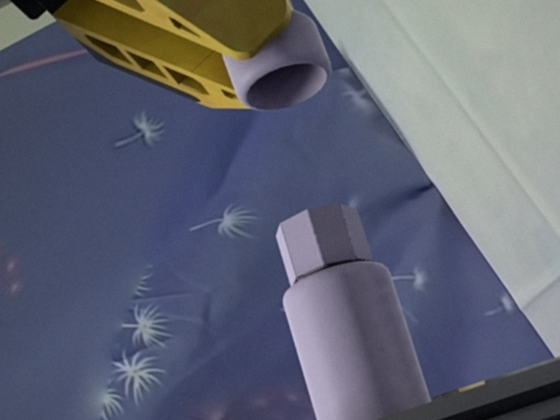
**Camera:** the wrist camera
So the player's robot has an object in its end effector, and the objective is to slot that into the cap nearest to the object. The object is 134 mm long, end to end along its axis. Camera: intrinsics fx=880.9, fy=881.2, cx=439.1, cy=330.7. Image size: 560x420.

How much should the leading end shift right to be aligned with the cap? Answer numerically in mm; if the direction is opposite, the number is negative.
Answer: 4
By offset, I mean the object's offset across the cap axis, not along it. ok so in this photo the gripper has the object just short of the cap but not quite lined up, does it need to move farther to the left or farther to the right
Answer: farther to the right
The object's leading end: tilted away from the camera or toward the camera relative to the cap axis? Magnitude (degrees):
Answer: away, 1.2°
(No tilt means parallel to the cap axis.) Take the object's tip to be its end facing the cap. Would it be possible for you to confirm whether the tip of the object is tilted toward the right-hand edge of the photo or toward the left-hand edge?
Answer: It is tilted toward the right-hand edge.
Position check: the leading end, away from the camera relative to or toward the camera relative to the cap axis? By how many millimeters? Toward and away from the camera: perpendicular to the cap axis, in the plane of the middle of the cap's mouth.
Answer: toward, 12 mm
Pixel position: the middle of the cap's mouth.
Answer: (286, 87)
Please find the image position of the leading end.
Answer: (316, 222)
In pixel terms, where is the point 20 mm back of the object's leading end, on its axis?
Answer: (345, 316)
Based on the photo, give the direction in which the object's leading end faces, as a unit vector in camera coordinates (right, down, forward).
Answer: [-0.30, -0.93, 0.19]
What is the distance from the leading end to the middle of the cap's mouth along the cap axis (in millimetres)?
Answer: 35 mm
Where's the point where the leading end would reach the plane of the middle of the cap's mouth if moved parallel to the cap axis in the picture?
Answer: (258, 67)
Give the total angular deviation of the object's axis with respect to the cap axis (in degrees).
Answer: 3.5°
